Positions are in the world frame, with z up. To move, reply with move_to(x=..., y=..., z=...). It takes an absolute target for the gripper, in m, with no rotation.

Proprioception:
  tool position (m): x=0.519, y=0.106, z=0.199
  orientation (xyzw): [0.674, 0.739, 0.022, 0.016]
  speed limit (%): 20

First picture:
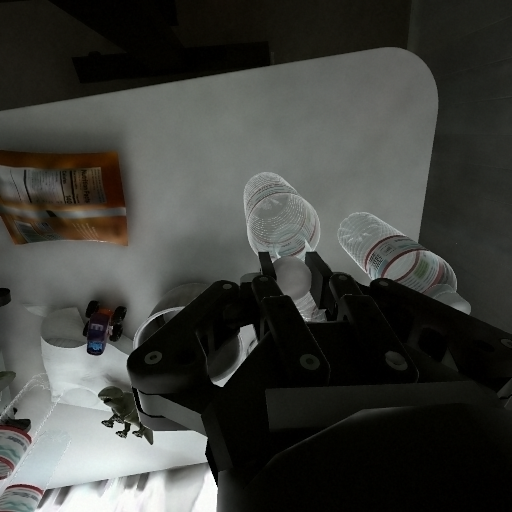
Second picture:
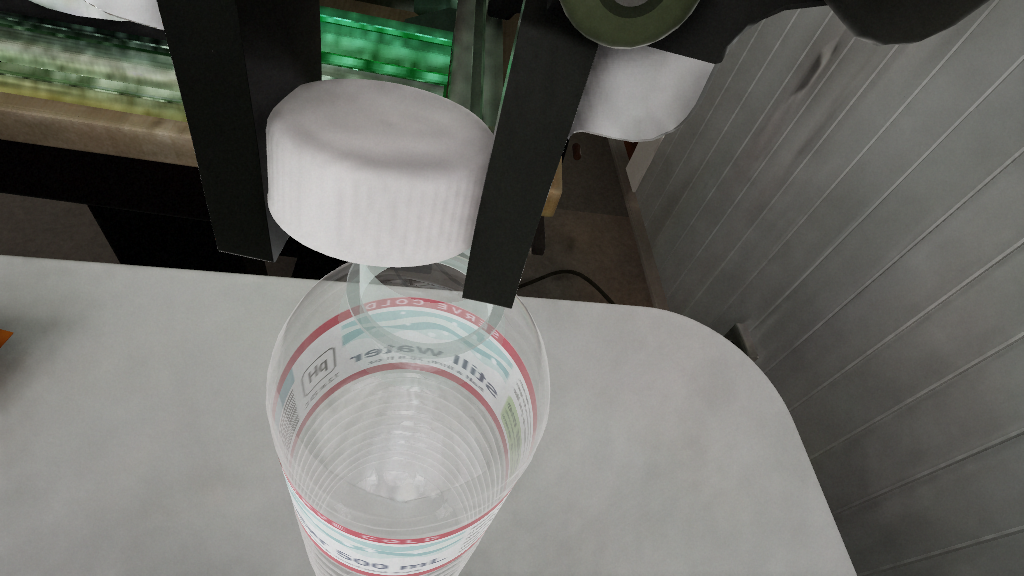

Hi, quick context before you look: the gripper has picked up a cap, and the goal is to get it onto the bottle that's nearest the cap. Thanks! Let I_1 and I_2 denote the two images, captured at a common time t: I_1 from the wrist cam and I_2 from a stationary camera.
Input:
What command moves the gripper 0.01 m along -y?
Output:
move_to(x=0.519, y=0.096, z=0.199)

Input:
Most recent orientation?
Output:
[0.674, 0.739, 0.022, 0.016]
